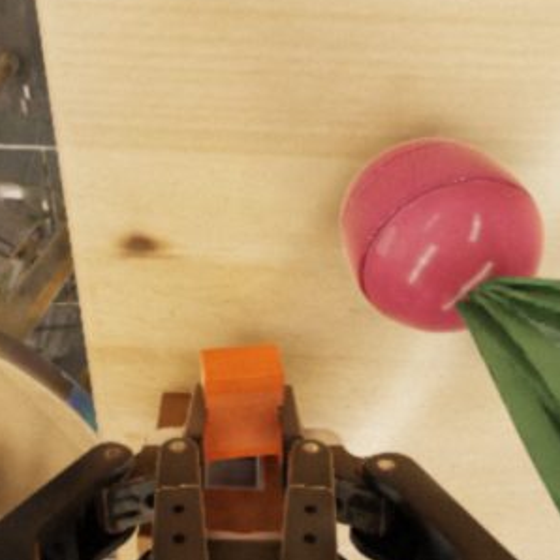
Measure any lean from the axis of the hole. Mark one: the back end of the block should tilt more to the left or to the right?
right
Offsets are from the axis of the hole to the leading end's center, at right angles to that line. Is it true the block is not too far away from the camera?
No
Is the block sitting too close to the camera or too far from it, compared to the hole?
Too far
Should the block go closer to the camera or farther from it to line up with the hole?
Closer
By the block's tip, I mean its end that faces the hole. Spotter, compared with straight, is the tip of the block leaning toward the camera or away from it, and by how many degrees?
Toward the camera, 5°
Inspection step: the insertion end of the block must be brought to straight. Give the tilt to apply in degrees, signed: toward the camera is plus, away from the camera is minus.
-5°
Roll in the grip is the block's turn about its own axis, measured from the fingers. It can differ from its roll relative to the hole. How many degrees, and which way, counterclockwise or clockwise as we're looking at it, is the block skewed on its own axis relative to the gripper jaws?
8 degrees counterclockwise
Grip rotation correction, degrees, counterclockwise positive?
-8°
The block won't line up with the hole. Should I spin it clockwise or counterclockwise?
Spin it 7° clockwise.
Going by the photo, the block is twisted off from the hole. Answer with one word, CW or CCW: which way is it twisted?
CCW
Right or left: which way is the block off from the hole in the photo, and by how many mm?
Right, 8.7 mm
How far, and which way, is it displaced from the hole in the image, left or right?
8.7 mm right
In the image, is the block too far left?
No
